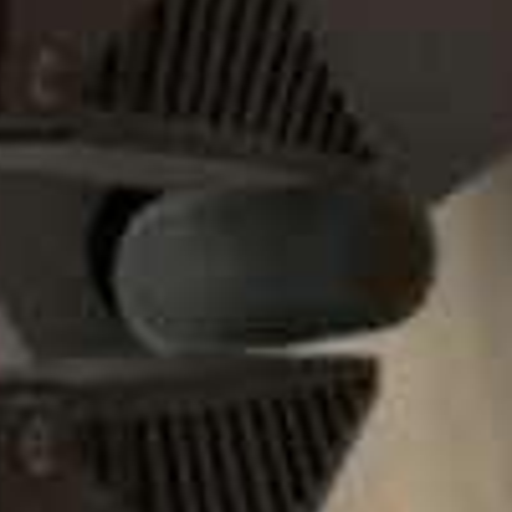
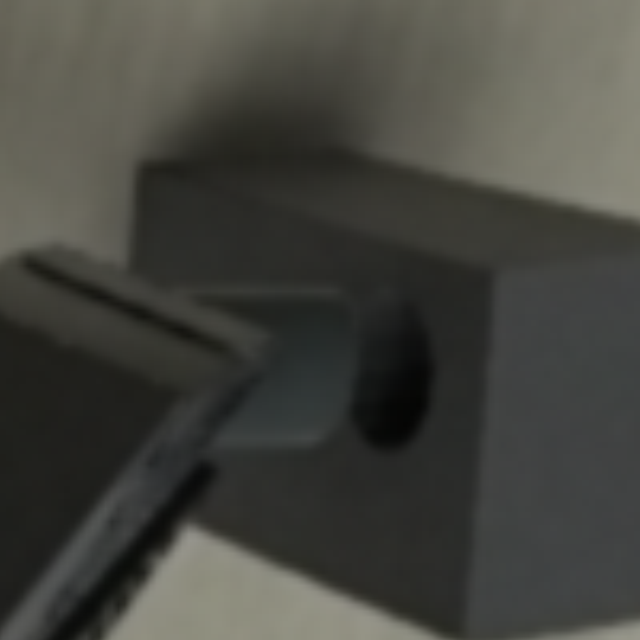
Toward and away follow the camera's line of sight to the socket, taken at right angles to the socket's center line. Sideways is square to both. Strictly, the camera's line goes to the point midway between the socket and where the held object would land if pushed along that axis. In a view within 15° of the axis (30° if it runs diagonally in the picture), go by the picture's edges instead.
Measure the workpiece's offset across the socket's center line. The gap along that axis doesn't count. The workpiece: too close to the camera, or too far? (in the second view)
Too close
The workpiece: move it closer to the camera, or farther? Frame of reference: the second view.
Farther
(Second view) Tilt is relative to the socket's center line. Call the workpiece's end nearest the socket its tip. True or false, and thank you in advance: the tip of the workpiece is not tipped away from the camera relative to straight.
True
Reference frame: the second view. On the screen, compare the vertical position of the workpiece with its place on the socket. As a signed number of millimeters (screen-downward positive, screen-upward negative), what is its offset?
-1.3 mm
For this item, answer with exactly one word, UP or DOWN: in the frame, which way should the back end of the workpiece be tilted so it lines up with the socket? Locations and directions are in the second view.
DOWN
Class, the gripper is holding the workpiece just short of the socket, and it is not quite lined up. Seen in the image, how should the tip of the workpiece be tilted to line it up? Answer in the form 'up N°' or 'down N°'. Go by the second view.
up 9°
